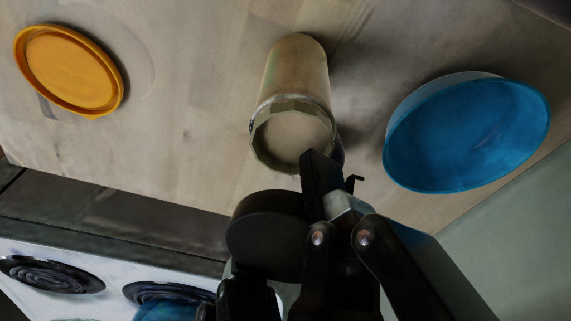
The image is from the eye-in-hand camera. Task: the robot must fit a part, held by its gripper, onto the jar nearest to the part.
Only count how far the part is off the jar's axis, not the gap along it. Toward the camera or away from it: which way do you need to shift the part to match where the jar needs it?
Toward
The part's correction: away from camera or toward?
Toward the camera.
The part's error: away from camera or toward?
Away from the camera.
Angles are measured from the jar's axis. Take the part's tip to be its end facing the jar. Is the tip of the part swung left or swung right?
It's swung right.
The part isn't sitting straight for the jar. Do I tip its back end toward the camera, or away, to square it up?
Away
